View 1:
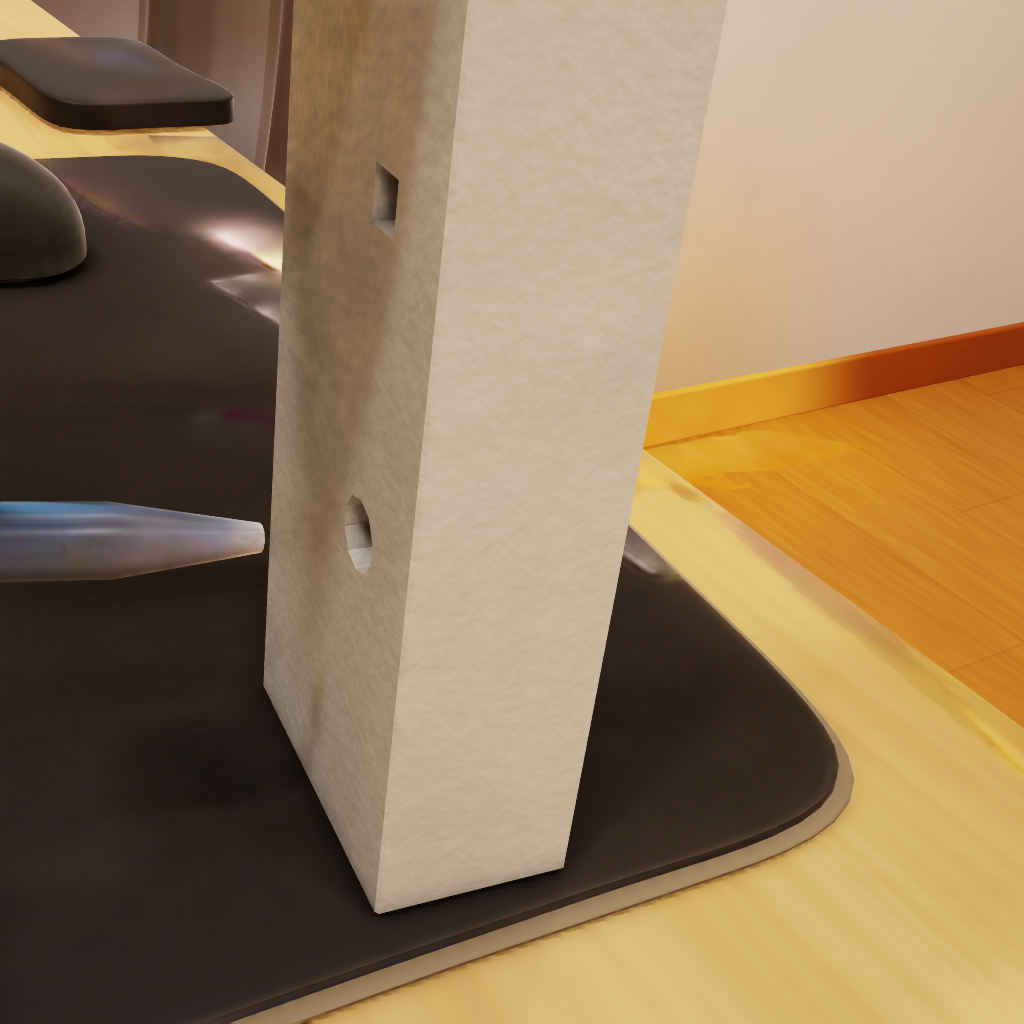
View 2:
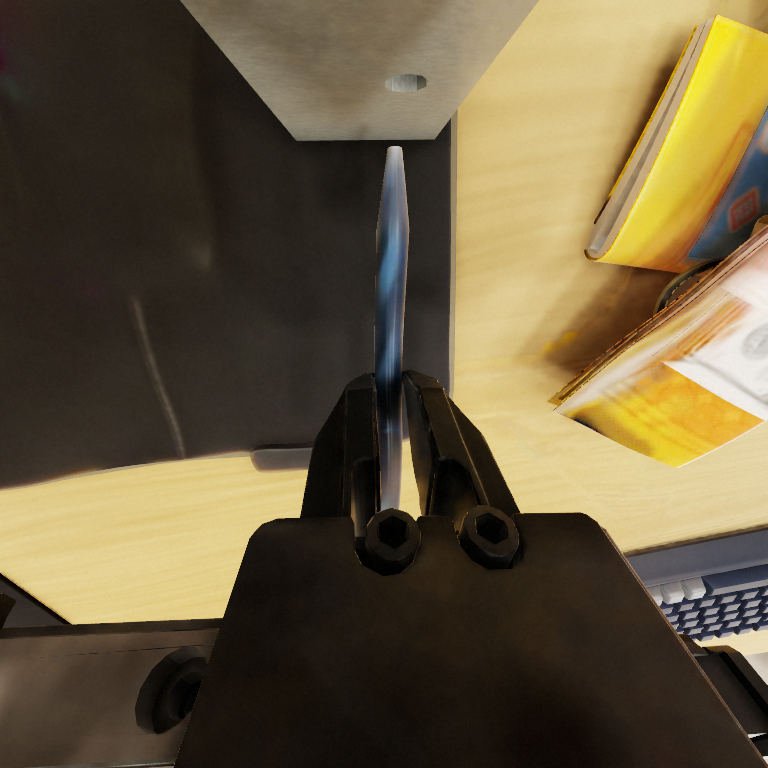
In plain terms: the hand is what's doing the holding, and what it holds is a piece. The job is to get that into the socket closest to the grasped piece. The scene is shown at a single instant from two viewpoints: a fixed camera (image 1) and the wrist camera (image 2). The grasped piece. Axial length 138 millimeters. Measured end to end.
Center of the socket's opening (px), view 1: x=358, y=534
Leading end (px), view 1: x=260, y=537
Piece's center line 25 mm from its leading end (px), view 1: x=67, y=542
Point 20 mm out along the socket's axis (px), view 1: x=212, y=553
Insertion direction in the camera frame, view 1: [0.90, -0.11, 0.42]
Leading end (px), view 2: x=394, y=148
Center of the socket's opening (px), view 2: x=406, y=83
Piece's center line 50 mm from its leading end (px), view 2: x=392, y=331
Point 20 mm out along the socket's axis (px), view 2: x=405, y=180
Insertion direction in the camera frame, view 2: [-0.02, -0.88, -0.47]
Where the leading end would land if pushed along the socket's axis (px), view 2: x=394, y=84
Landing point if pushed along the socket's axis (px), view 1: x=350, y=526

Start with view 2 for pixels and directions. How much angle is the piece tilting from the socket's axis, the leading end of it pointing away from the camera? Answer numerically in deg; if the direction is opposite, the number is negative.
6

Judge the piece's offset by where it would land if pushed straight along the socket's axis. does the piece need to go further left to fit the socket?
no

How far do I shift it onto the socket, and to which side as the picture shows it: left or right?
2.9 mm to the right

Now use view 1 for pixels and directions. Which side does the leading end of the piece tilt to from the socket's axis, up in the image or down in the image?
Down
